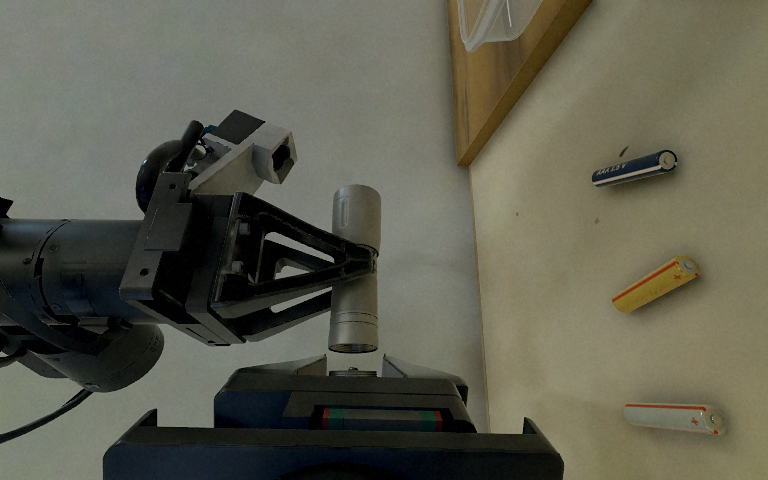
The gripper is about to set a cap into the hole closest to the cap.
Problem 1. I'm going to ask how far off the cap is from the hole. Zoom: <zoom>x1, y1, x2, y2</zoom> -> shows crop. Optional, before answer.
<zoom>300, 300, 400, 400</zoom>
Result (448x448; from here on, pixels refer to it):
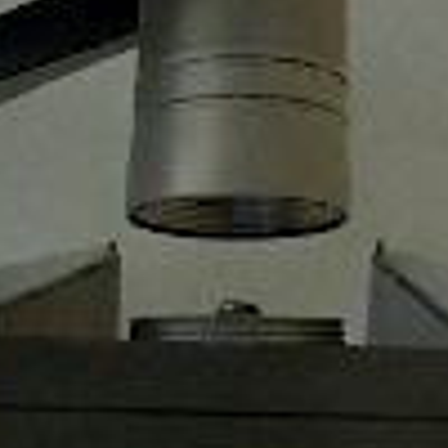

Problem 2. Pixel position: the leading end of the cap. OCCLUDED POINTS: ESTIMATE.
(239, 299)

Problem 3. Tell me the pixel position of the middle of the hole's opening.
(238, 219)

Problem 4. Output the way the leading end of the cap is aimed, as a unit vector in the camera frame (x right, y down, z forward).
[0.00, -0.93, 0.38]

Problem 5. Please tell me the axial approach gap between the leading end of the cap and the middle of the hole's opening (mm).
10.0

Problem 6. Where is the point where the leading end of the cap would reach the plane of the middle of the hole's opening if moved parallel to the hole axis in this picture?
(241, 206)

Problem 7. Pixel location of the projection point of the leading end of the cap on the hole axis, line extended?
(236, 309)

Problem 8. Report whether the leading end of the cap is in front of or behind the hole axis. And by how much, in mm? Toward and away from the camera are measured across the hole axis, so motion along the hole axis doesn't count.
Can't tell exactly from this view: probably between 13.0 mm in front and 2.0 mm in front. A closer look or another angle would help.

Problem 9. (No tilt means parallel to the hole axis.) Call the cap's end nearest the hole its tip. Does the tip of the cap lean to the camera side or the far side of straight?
It leans to the camera side, by 7.1°.

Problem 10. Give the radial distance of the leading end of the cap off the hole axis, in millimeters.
6.9
